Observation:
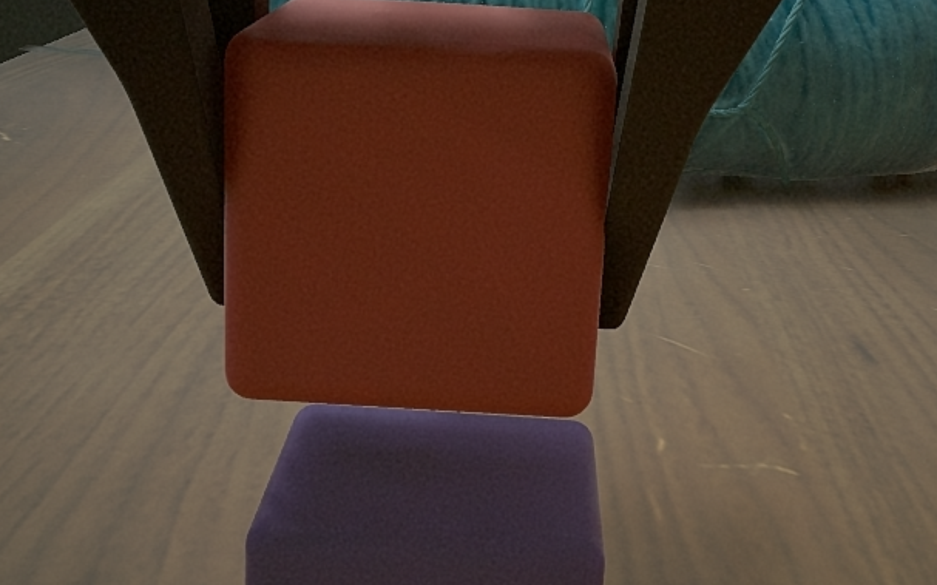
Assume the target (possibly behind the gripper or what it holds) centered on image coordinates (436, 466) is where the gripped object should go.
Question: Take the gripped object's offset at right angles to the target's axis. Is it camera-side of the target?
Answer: No.

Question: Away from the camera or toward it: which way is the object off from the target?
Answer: away

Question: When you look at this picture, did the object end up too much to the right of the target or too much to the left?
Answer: left
